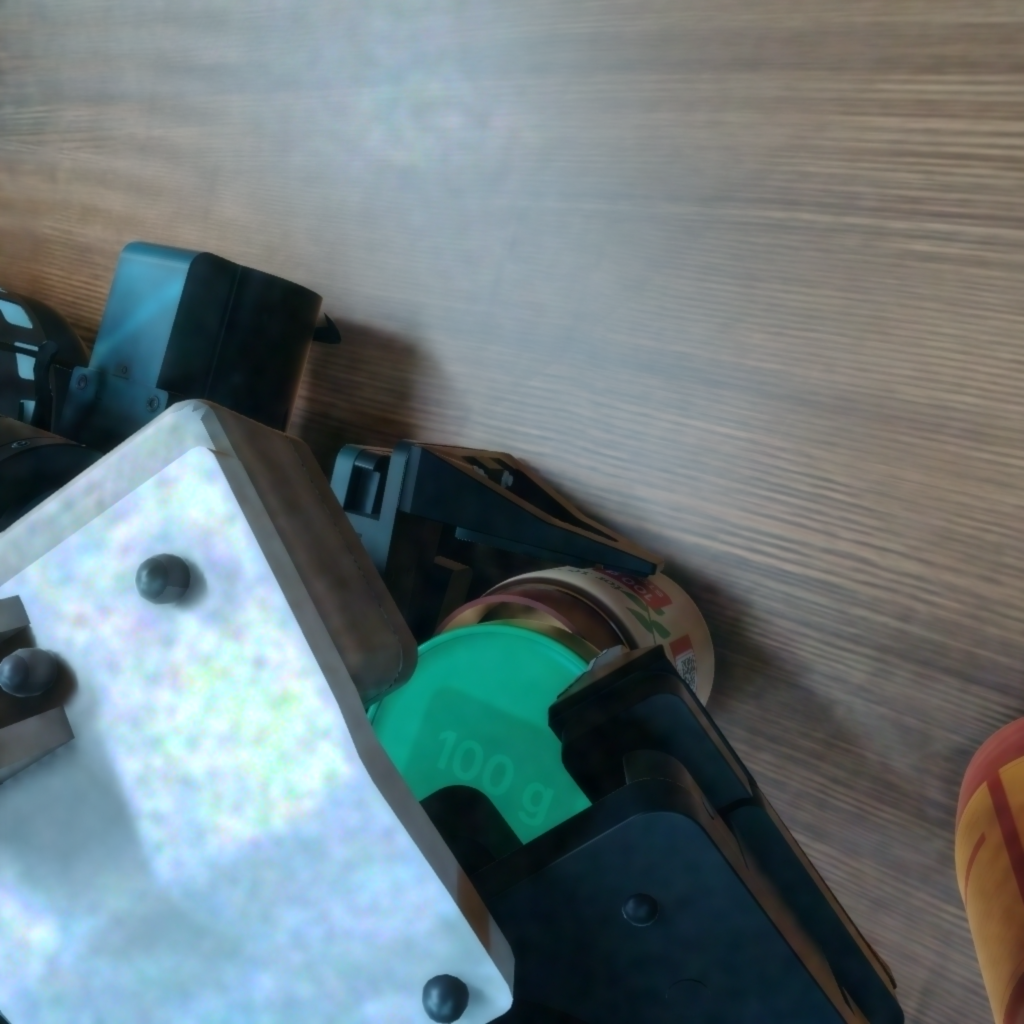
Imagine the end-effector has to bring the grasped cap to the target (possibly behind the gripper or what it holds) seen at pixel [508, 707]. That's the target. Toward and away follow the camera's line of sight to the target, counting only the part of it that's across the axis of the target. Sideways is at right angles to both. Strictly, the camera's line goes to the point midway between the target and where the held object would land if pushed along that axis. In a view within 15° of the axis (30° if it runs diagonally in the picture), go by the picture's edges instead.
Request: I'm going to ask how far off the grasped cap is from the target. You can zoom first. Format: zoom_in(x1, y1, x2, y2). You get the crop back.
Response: zoom_in(260, 380, 880, 1000)
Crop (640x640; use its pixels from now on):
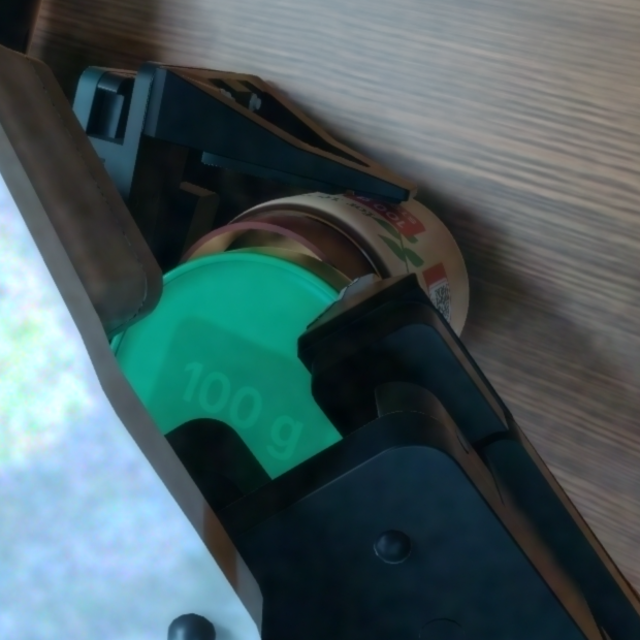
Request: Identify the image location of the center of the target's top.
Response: (256, 338)
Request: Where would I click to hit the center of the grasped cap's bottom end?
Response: (263, 389)
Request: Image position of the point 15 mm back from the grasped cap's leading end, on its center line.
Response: (245, 401)
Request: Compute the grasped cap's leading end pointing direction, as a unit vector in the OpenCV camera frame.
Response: [0.27, 0.10, 0.96]
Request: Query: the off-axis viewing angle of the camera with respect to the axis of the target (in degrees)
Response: 32 deg
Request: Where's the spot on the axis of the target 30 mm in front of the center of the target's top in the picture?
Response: (190, 370)
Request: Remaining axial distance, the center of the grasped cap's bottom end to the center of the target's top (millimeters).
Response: 10.0 mm
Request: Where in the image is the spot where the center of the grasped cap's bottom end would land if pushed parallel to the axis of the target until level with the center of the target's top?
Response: (282, 377)
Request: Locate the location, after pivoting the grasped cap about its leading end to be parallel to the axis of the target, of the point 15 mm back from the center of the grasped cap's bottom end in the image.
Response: (231, 408)
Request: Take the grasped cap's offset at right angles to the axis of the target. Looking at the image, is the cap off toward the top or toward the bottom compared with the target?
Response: It's off toward the bottom of the image.
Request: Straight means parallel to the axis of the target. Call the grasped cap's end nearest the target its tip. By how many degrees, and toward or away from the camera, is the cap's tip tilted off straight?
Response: 15 degrees, away from the camera.
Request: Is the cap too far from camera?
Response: No
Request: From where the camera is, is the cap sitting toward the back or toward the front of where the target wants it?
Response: front
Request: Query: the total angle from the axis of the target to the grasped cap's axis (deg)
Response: 15 deg
